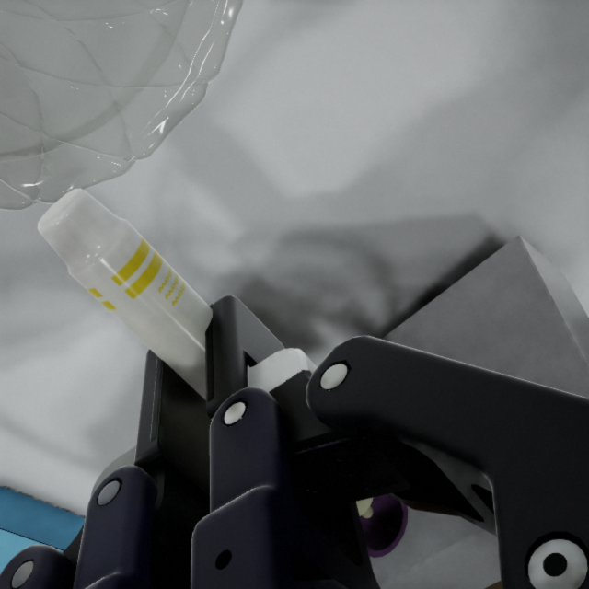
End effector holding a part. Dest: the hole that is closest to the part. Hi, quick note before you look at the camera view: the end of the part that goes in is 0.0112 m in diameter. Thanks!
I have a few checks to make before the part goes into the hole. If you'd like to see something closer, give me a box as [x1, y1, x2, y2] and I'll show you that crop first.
[330, 460, 440, 570]
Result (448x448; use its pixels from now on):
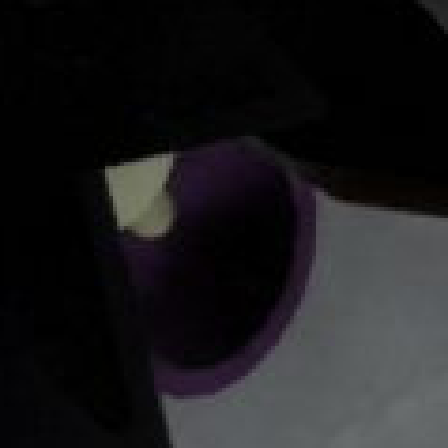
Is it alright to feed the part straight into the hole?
Not yet. Tilt the part's back end 14° down in the image and 5° away from the camera, pivoting on its leading end. Move the part 3 mm toward the camera. Then slide it straight in.
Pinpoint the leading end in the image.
[162, 224]
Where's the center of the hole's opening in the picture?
[206, 250]
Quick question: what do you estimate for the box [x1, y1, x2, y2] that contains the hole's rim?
[120, 135, 295, 370]
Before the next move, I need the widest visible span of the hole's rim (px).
242
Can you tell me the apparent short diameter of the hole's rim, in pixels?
166
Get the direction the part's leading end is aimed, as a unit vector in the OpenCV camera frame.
[0.57, 0.66, 0.48]
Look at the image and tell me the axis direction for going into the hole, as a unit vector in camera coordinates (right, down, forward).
[0.73, 0.47, 0.49]
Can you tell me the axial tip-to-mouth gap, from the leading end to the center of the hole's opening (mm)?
1
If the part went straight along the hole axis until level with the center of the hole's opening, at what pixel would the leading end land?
[176, 230]
